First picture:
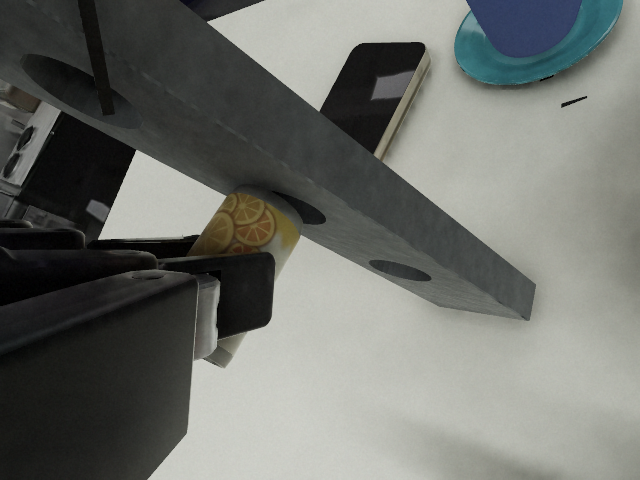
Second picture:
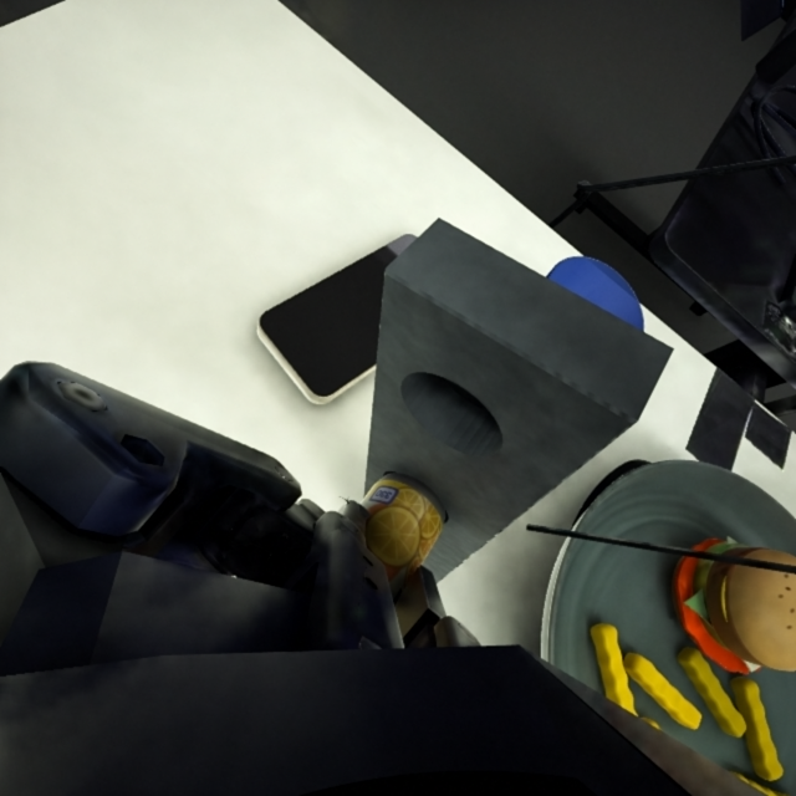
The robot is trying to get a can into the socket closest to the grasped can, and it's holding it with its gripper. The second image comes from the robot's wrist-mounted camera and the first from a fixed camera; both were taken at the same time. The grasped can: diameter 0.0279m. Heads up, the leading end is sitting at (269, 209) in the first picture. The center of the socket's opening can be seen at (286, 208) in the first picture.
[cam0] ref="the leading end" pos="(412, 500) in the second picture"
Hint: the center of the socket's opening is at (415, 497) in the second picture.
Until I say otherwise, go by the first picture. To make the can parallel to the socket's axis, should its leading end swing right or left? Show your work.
Leading end at (269, 209)
10 mm back along its center line: (254, 232)
If it were straight, that would be at (259, 236)
The difference has a component of 5.7 px left
At about 3.06 px/mm, that's 5.7 / 3.06 = 1.9 mm
Its tail end leans asin(1.9 / 10) = 11° that way, so its leading end points right
So: left
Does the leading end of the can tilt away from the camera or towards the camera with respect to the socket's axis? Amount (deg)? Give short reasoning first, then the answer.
If it were straight, the can would be seen about 75° from end-on
It's seen about 66° from end-on
Its tail end leans 75 - 66 = 9° towards the camera, so its leading end points away from the camera
So: 9 degrees away
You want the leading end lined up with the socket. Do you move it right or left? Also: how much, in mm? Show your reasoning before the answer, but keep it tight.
Leading end at (269, 209), socket at (286, 208)
Gap along the axis ≈ 3.5 mm
Pushed straight in, it lands at (272, 200)
Its miss has a component of 16.1 px left
Scale that way ≈ 2.92 px/mm
Offset = 16.1 / 2.92 = 5.5 mm
So: 5.5 mm right
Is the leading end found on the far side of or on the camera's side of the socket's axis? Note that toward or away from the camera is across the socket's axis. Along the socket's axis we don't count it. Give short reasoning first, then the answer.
The first picture: leading end at (269, 209), socket at (286, 208)
The second picture: leading end at (412, 500), socket at (415, 497)
Let g be the gap along the axis, d the offset away from the first picture's camera, and s the offset to the right in the first picture
s ≈ -5.5 mm
In the first picture it looks 2.3 mm out along the axis: 0.96 g + 0.28 d + 0.01 s = 2.3
In the second picture it looks -0.2 mm across the axis (right is positive): -0.83 d + 0.56 s = -0.2
Solving: g = 3.5 mm, d = -3.5 mm
So: camera's side
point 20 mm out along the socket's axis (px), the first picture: (268, 261)
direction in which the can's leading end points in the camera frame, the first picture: [0.43, -0.81, 0.41]
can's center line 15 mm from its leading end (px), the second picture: (390, 532)
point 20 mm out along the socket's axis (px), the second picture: (382, 542)
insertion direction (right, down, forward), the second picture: [0.58, -0.69, 0.44]
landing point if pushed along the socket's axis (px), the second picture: (417, 492)
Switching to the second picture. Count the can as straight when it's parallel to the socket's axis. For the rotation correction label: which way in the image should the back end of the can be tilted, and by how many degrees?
Left, 2°
